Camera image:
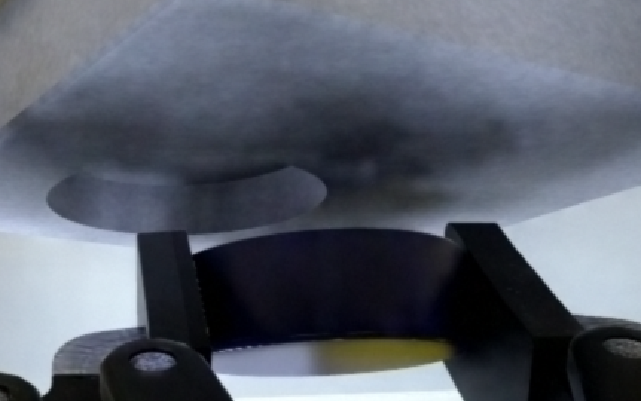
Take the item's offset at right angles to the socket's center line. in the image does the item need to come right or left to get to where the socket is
left

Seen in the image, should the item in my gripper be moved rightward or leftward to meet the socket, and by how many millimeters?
Leftward, 18.7 mm

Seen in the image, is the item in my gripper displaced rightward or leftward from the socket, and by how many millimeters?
Rightward, 18.7 mm
